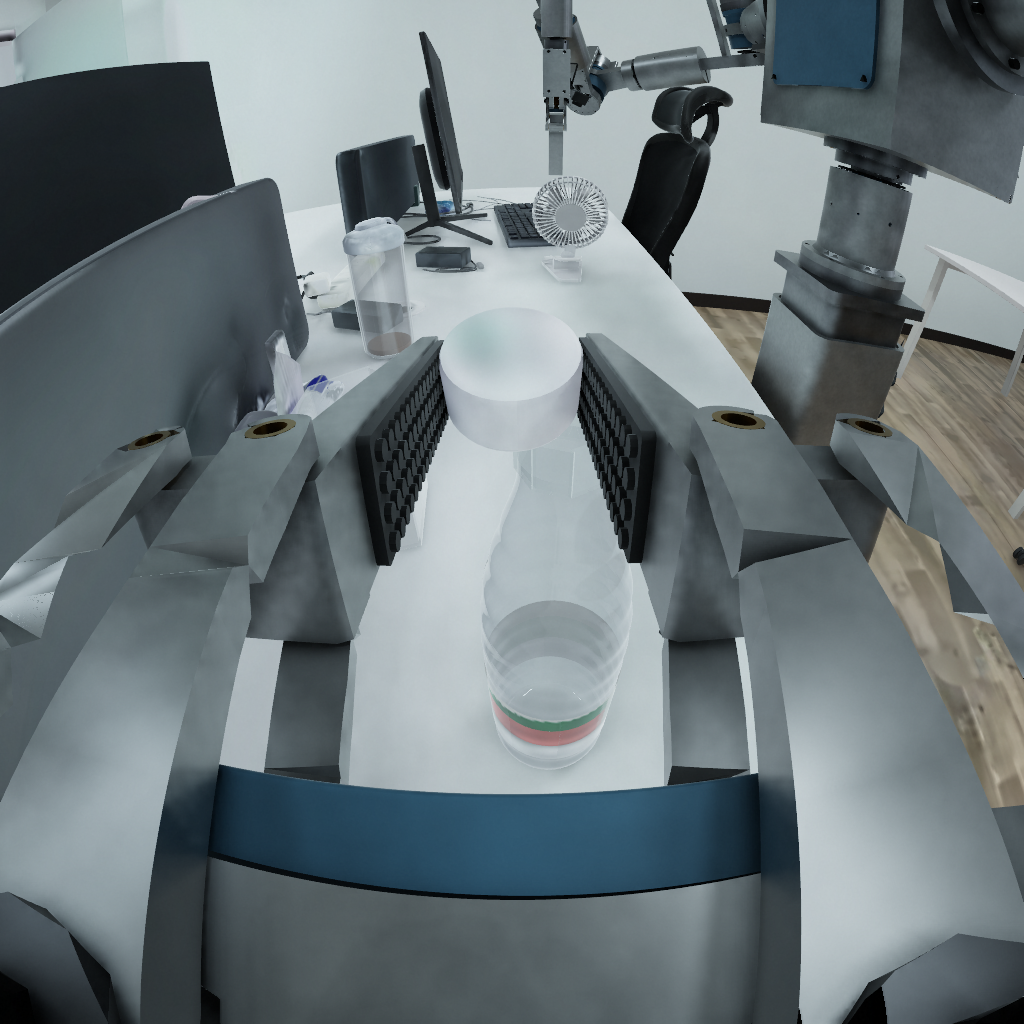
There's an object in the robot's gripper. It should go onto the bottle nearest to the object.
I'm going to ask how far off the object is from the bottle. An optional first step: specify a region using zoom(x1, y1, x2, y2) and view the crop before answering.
zoom(330, 220, 700, 590)
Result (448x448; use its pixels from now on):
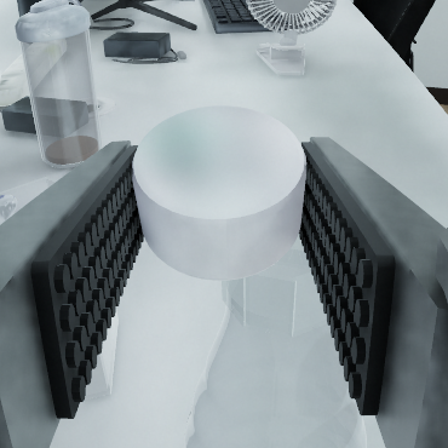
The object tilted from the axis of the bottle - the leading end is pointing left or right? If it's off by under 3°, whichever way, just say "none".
none
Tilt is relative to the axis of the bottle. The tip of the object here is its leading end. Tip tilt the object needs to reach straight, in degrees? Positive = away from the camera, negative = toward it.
-16°
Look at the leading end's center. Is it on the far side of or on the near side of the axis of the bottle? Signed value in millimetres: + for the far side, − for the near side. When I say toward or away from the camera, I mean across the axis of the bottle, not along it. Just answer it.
-1.0
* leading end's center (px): [221, 221]
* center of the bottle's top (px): [284, 242]
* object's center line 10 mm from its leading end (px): [220, 188]
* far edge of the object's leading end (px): [224, 168]
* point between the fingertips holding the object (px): [221, 188]
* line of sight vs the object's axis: 42°
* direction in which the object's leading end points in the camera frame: [0.03, 0.50, 0.87]
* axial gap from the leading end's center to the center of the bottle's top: 5.8 mm
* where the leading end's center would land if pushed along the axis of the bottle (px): [222, 244]
